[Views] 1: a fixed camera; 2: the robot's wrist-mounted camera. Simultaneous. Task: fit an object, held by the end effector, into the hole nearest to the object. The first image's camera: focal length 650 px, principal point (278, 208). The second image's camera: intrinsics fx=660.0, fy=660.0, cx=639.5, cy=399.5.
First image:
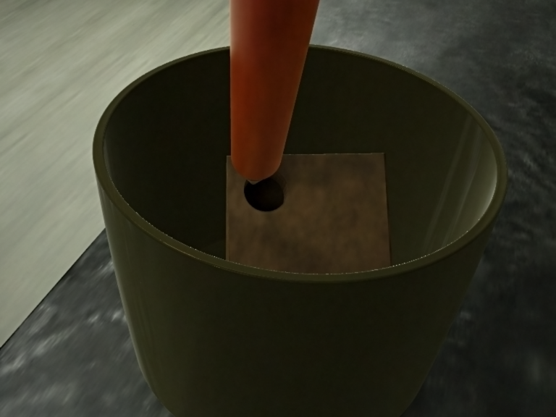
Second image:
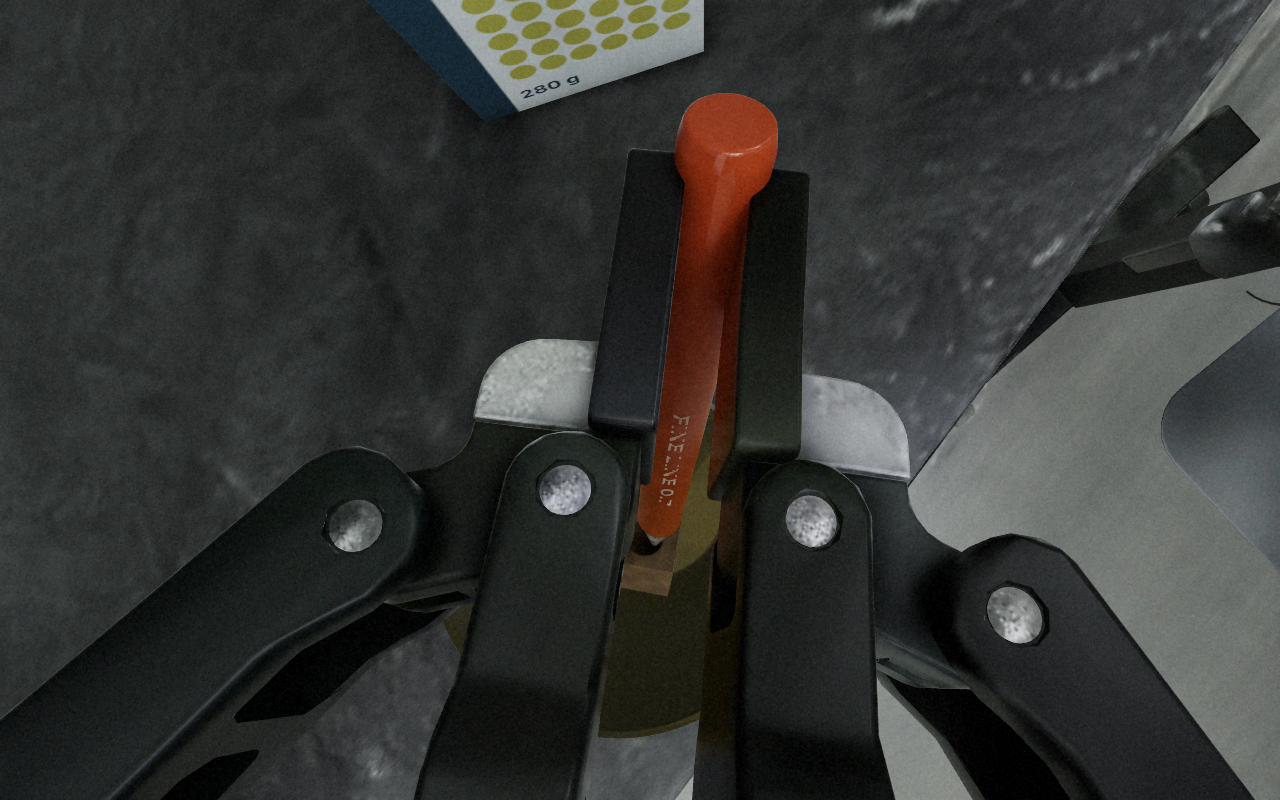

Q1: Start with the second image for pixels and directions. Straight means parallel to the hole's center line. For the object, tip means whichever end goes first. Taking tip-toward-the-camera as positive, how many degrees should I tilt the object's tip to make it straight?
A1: 5 degrees

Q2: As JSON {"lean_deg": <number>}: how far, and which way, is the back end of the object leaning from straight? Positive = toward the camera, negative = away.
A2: {"lean_deg": 5}

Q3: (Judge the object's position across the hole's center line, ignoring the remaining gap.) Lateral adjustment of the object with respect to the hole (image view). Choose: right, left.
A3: Left

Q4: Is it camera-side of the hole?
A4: Yes.

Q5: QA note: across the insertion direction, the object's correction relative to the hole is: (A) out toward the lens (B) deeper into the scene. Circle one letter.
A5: B

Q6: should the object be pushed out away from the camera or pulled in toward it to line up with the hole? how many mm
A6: pushed out away from the camera, 2.2 mm
